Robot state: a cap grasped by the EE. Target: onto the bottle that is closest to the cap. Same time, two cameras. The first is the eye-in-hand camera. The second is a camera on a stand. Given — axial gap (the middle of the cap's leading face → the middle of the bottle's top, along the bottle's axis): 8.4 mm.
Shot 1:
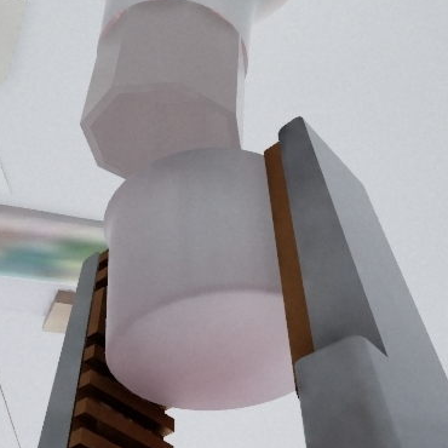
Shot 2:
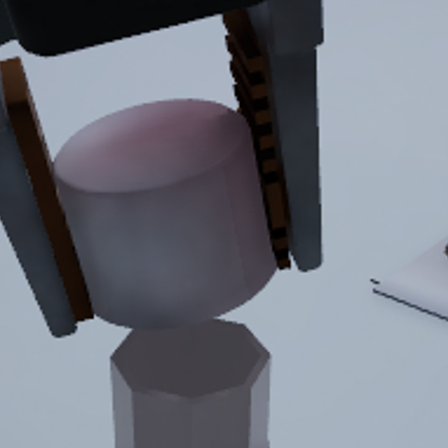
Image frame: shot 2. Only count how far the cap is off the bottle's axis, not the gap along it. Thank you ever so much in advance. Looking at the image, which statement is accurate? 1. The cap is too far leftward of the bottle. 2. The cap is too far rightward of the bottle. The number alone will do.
1

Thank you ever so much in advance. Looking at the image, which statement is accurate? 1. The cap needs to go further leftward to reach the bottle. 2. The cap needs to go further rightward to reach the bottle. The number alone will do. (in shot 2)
2

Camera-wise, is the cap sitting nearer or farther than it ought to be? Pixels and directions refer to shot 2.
farther

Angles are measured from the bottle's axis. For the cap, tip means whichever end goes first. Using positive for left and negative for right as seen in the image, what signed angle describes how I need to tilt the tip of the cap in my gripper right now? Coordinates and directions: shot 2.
10.5°

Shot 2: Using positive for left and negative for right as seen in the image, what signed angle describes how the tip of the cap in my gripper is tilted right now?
-10.5°

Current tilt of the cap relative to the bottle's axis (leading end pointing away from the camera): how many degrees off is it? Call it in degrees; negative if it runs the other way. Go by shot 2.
2.0

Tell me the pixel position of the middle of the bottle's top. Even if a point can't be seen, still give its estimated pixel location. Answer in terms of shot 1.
(161, 141)

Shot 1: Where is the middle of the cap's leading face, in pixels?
(208, 227)

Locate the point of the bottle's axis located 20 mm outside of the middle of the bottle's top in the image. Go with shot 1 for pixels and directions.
(145, 256)

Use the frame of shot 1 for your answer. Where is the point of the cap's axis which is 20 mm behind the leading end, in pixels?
(221, 343)

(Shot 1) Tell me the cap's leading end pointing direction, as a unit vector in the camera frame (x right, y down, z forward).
[-0.06, -0.71, 0.70]

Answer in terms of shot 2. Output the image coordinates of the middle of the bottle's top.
(190, 356)

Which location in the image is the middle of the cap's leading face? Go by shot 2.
(179, 269)

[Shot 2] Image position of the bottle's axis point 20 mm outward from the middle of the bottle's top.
(189, 240)

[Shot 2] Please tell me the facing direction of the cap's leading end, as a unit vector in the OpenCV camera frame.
[0.19, 0.79, 0.58]

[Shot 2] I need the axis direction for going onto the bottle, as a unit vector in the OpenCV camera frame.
[0.00, 0.83, 0.56]

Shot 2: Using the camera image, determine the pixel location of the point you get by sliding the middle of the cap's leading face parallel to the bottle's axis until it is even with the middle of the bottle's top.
(180, 314)

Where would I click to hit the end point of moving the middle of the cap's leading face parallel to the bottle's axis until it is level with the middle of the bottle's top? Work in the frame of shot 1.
(211, 183)
